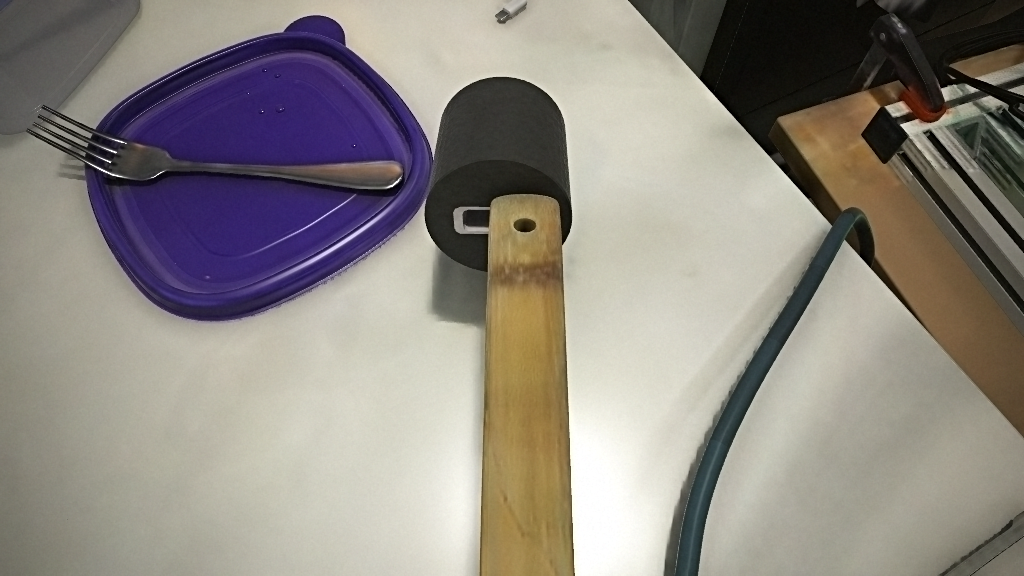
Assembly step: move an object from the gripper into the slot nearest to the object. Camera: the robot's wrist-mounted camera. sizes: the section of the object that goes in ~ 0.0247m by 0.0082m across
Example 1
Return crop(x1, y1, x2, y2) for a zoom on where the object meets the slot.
crop(400, 90, 700, 390)
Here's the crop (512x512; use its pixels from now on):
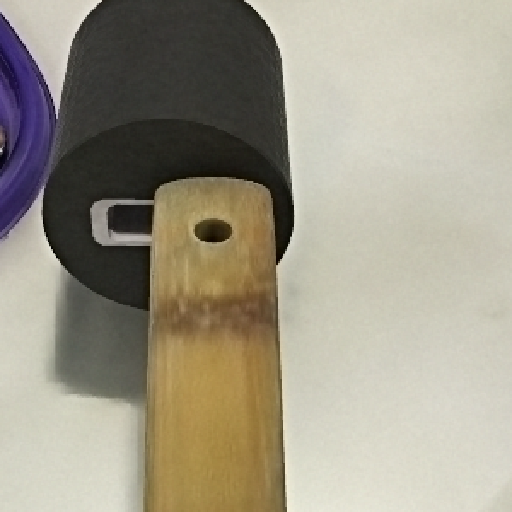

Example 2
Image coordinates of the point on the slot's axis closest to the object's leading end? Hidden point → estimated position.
[167, 233]

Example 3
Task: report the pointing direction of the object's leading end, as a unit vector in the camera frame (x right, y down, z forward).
[0.01, -0.70, 0.71]

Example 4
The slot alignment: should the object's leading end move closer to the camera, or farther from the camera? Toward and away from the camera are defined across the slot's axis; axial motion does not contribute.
Farther

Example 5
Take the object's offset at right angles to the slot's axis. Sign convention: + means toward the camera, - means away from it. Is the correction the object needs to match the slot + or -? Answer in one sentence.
The correction is -.

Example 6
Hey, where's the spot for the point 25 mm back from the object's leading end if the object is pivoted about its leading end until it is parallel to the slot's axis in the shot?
[211, 266]

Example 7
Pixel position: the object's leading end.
[212, 189]

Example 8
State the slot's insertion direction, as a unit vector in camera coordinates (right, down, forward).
[0.02, -0.71, 0.70]

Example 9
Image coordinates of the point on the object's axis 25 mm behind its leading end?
[212, 265]

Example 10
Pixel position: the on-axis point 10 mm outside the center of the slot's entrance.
[166, 252]

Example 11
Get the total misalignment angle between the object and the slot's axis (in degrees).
1

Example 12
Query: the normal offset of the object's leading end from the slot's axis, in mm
15.7
